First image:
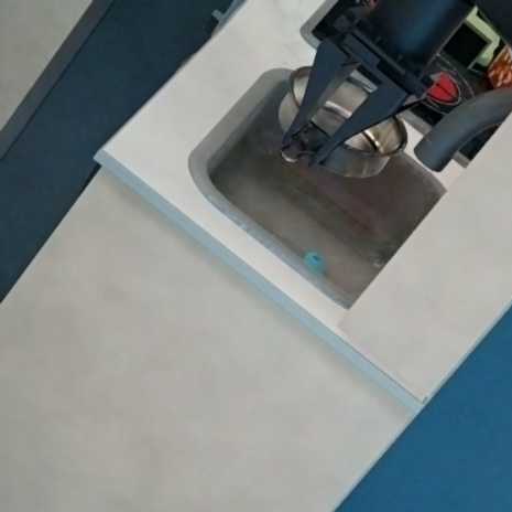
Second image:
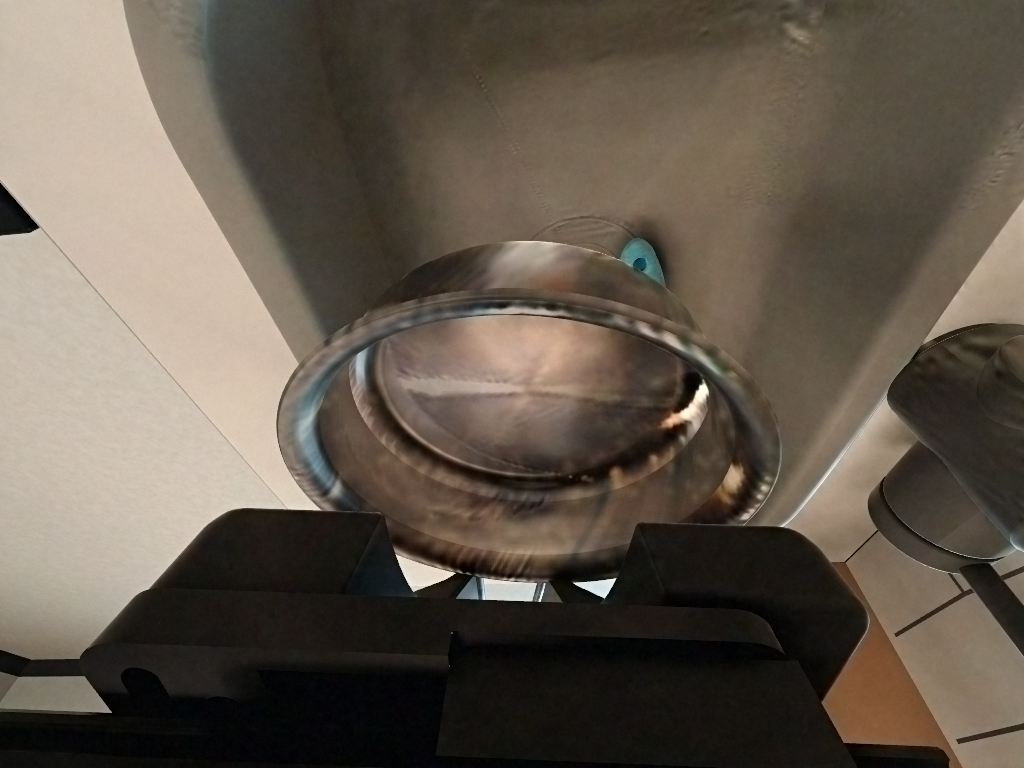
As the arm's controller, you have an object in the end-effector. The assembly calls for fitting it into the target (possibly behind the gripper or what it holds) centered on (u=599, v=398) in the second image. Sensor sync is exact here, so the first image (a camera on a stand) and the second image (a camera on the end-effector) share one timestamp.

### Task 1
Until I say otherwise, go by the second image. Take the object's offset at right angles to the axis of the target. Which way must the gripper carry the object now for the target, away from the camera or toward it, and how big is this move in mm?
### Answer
Away from the camera, 23 mm.
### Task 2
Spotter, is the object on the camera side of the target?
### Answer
Yes
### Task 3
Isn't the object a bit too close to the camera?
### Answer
Yes
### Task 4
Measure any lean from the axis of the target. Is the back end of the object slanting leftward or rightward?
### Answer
It slants leftward.
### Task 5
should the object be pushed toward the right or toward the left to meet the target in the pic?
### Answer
toward the right
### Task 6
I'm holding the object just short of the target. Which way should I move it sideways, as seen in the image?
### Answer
Right.
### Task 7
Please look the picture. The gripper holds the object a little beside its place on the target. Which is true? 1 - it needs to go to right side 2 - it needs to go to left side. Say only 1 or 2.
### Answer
1
